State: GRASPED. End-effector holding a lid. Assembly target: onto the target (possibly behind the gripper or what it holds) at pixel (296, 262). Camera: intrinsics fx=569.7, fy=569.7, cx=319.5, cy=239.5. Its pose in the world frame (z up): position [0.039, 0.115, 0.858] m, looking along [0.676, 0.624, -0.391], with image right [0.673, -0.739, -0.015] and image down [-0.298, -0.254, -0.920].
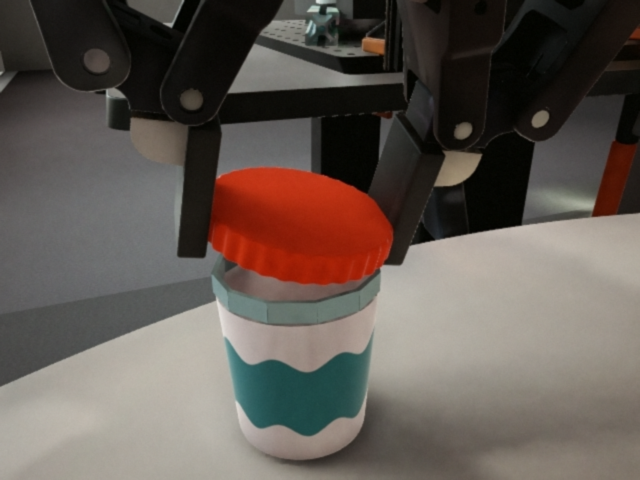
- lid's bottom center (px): [294, 231]
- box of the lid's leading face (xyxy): [198, 188, 387, 286]
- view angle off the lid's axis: 62°
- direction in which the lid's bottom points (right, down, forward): [-0.20, 0.86, 0.48]
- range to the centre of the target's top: 15.5 cm
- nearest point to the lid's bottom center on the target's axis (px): [296, 236]
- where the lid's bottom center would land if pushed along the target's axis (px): [295, 257]
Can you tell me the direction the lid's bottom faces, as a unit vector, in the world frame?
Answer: [-0.06, 0.23, -0.97]
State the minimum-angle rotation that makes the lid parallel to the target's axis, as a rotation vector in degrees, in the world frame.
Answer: [-13, -4, 0]
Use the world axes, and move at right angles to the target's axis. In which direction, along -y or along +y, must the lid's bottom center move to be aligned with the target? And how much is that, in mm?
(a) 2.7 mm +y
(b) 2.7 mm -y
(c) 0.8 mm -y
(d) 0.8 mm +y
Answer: b
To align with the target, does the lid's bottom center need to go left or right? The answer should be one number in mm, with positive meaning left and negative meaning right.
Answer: -0.2
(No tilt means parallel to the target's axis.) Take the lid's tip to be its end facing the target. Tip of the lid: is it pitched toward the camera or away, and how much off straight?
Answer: Away, 7°
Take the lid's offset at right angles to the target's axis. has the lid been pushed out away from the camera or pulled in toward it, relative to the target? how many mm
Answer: pushed out away from the camera, 3.6 mm
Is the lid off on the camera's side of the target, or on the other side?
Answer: the other side
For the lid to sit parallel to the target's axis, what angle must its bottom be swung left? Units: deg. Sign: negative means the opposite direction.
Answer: -12
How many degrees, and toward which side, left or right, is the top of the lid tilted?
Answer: 12 degrees, right
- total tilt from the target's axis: 14°
